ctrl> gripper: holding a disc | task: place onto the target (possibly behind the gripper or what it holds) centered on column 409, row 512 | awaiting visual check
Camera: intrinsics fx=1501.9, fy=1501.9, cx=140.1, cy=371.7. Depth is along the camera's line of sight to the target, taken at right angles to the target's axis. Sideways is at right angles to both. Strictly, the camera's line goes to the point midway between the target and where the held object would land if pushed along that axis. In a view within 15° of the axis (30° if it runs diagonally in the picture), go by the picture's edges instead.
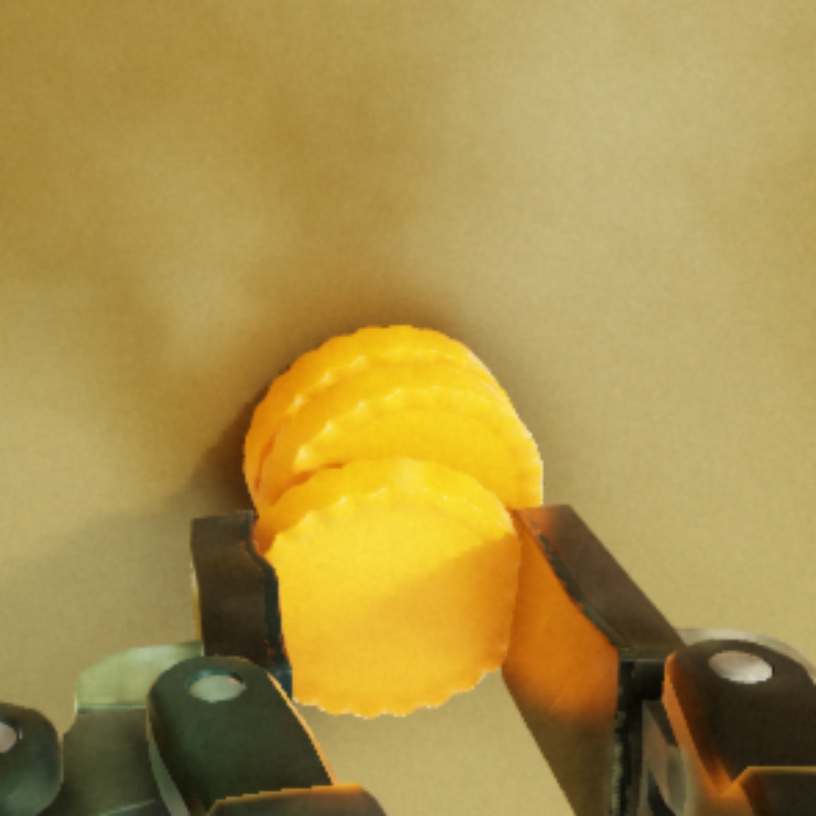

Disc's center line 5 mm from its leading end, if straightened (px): (390, 599)

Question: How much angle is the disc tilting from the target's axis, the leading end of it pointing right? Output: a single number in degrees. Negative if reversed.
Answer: 7

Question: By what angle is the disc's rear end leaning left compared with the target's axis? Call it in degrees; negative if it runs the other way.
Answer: 7
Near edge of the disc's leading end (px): (321, 468)

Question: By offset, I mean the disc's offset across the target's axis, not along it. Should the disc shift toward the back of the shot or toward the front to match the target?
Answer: Toward the front

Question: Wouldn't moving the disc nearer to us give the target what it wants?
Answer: Yes
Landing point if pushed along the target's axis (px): (369, 558)
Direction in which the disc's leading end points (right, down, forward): [-0.03, -0.51, 0.86]
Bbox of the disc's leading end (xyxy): [235, 455, 518, 678]
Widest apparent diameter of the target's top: 286 px
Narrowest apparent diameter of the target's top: 223 px
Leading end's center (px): (376, 572)
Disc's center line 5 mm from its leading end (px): (384, 601)

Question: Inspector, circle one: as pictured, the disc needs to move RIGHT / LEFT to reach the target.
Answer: Right
